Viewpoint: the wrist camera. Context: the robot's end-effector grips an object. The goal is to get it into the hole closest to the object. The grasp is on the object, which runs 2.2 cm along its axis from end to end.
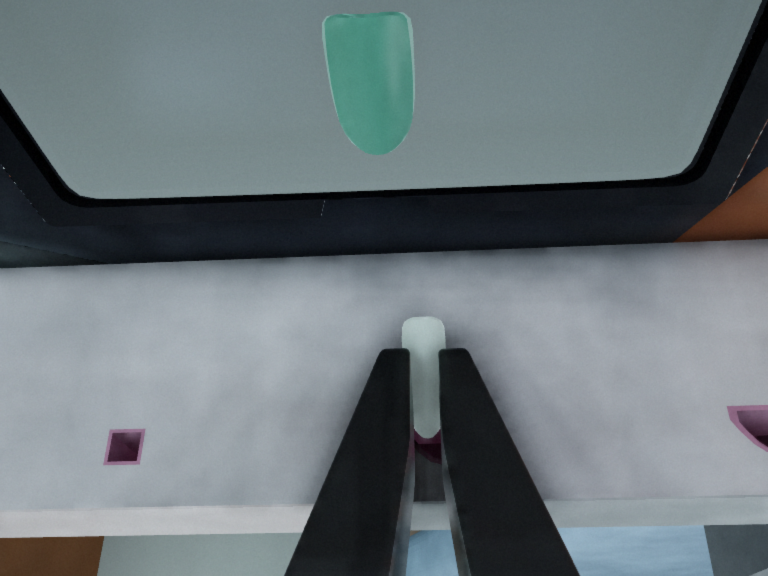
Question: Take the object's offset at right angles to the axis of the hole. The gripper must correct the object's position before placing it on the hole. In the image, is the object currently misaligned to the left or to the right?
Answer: To the left
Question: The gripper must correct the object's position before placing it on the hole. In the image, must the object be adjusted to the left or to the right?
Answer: To the right
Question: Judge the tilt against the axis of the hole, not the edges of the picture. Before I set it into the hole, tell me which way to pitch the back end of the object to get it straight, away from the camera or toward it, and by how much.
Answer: Toward the camera by 25°
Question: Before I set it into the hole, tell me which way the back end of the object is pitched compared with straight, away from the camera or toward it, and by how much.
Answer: Away from the camera by 25°
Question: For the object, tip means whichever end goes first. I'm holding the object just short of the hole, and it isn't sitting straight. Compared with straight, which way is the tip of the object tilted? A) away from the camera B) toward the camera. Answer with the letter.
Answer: B
